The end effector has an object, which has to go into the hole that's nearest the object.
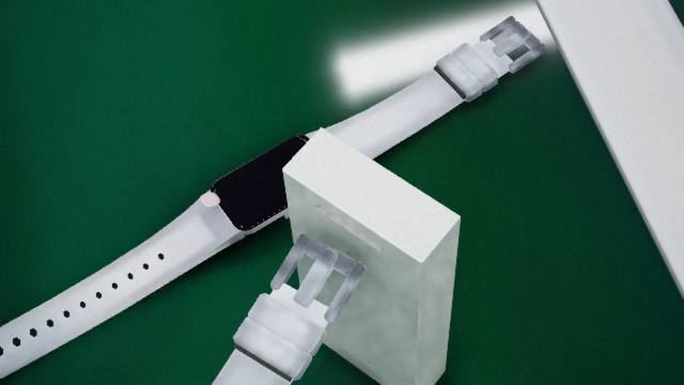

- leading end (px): (335, 248)
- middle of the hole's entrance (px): (347, 226)
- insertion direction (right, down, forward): [0.62, -0.69, 0.38]
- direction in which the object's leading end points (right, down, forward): [0.54, -0.81, 0.22]
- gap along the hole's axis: 4.6 mm
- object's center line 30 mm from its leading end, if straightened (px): (264, 330)
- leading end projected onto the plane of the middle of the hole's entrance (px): (346, 236)
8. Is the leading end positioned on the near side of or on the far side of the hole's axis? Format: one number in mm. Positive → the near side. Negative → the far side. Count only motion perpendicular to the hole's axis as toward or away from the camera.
-5.8
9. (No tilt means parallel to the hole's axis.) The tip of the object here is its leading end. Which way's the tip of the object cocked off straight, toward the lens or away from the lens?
Toward
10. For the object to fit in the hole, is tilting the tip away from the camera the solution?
Yes
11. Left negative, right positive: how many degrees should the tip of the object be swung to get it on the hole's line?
8°
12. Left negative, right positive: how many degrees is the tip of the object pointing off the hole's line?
-8°
